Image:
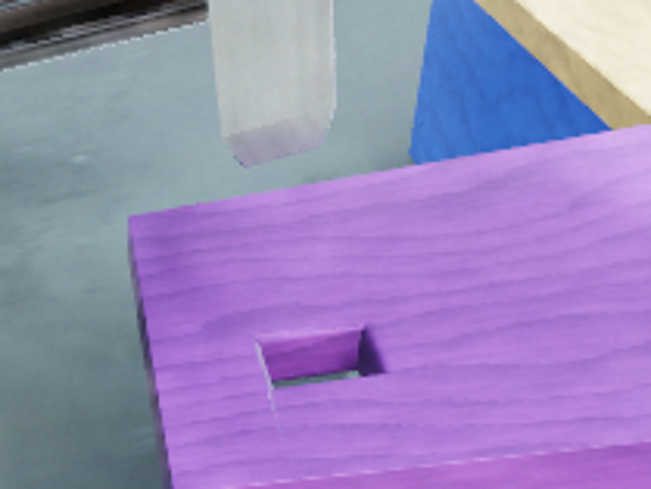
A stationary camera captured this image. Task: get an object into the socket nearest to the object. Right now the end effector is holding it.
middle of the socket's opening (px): [319, 353]
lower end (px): [281, 144]
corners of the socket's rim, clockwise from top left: [257, 337], [365, 321], [387, 371], [271, 386]
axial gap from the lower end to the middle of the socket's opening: 24.0 mm
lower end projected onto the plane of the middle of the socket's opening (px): [264, 368]
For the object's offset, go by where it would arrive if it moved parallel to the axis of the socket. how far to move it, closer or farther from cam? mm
farther, 2.7 mm
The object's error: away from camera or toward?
Toward the camera.
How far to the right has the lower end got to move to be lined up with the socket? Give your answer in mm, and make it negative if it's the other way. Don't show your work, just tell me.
5.6
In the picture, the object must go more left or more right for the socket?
More right
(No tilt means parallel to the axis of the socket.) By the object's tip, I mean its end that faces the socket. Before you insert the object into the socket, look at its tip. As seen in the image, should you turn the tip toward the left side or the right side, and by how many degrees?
The left side, 9 degrees
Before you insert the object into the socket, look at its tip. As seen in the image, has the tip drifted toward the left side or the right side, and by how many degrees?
The right side, 9 degrees
